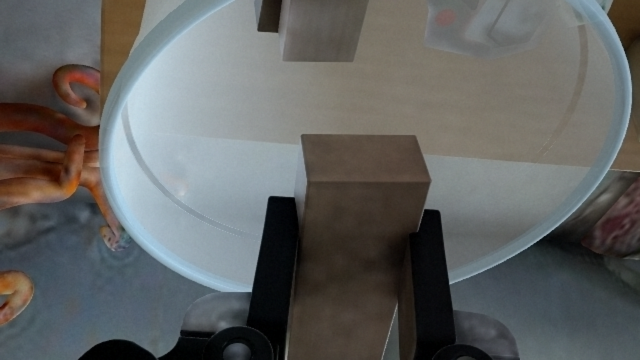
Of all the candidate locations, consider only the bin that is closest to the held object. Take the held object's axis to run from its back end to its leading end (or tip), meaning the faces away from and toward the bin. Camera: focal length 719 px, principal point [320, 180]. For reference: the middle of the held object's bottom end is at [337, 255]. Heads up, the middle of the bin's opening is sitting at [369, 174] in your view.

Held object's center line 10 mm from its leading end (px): [343, 287]
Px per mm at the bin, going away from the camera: 2.8
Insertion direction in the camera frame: [-0.11, -0.77, 0.63]
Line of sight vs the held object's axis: 49 degrees
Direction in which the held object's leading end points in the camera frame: [-0.12, -0.67, 0.73]
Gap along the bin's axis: 6.3 mm
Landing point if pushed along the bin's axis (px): [334, 233]

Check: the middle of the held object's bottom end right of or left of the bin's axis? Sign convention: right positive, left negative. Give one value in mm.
-10.4

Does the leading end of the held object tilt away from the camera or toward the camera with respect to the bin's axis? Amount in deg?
Away, 8 degrees

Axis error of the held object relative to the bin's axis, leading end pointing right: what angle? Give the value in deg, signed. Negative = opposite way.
-1

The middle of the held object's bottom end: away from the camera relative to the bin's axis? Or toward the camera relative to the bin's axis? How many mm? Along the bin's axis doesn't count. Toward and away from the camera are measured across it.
Away, 20.8 mm

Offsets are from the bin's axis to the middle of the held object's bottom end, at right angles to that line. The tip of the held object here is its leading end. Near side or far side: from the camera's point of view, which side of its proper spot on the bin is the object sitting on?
Far side
